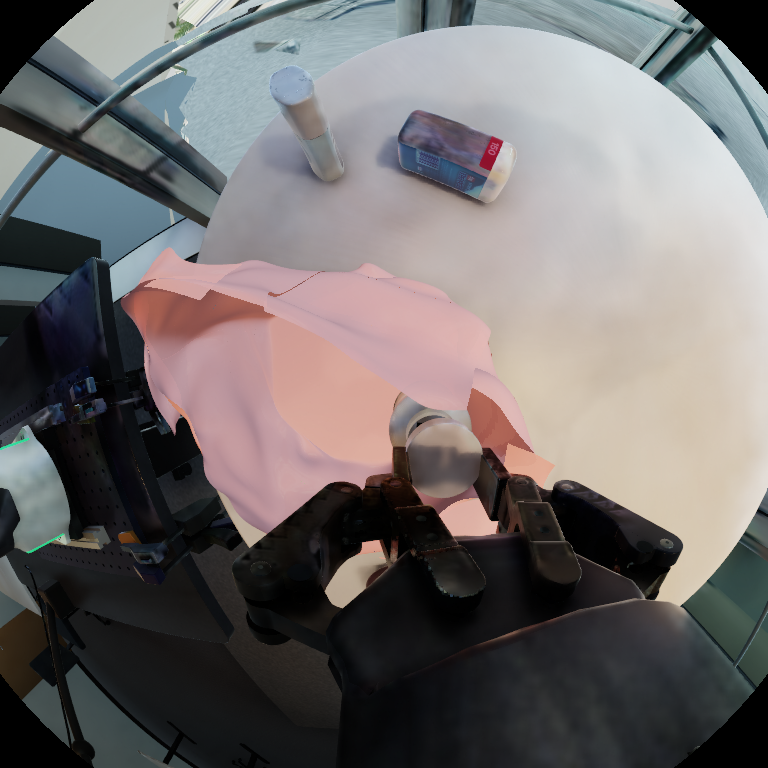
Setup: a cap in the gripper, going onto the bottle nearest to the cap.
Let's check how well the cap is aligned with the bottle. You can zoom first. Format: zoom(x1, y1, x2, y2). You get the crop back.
zoom(380, 400, 490, 510)
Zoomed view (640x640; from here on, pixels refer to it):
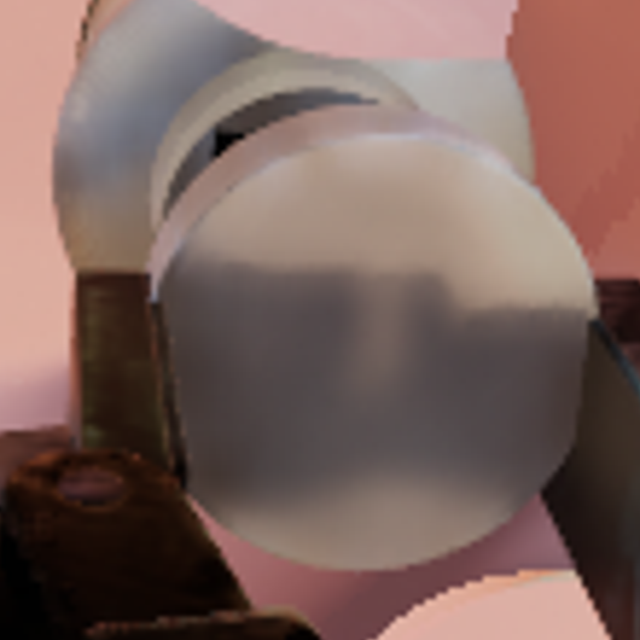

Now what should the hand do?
It's lined up and straight, so push it straight on.

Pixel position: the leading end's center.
[357, 317]

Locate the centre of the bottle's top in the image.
[311, 237]

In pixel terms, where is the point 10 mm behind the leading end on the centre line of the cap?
[371, 354]

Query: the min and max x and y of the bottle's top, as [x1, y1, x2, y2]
[160, 89, 461, 380]

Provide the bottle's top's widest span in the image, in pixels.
305 px

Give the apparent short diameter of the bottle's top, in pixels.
288 px

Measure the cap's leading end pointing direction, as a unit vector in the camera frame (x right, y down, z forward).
[0.05, -0.11, 0.99]

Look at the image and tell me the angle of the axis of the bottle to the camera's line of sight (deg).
16°

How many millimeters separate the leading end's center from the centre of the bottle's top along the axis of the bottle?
23 mm

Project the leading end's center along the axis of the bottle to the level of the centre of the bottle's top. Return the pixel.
[332, 245]

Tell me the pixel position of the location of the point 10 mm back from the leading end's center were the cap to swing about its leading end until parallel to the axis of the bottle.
[369, 353]
